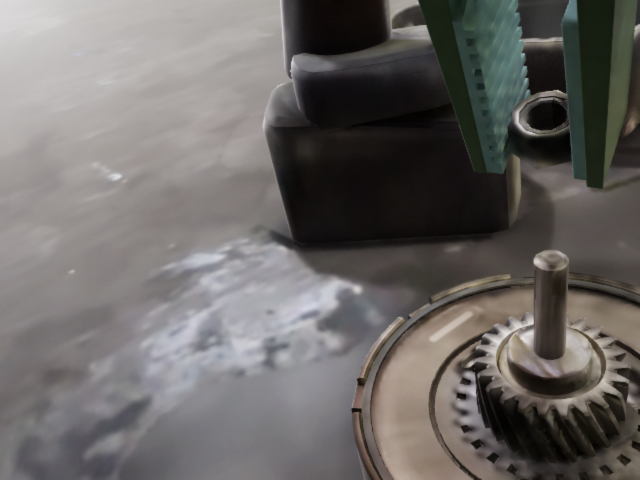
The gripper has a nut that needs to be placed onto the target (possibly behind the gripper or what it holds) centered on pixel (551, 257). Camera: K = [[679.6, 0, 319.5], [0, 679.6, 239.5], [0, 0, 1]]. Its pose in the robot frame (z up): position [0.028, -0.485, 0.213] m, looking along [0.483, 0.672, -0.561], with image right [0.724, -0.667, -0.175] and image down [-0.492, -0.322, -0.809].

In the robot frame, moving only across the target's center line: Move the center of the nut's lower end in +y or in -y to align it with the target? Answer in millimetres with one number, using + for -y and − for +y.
1.1
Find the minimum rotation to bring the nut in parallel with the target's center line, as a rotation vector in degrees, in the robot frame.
[-6, 17, 0]
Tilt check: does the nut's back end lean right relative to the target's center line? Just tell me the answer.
No
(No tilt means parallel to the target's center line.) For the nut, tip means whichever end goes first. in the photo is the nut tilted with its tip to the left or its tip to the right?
right
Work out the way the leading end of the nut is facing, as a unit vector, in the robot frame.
[0.30, 0.10, -0.95]
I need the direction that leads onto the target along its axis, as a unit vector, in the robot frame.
[0.00, 0.00, -1.00]
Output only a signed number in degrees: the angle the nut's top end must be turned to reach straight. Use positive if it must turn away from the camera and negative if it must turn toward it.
17.9
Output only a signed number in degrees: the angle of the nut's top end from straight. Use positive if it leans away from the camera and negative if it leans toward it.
-17.9
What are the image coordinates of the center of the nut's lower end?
(548,139)
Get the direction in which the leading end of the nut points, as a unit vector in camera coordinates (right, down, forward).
[0.31, 0.59, 0.74]
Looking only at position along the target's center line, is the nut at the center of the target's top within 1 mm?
No
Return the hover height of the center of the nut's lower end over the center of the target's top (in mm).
35.5 mm
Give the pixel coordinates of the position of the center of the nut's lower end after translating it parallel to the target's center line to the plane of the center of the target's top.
(546,256)
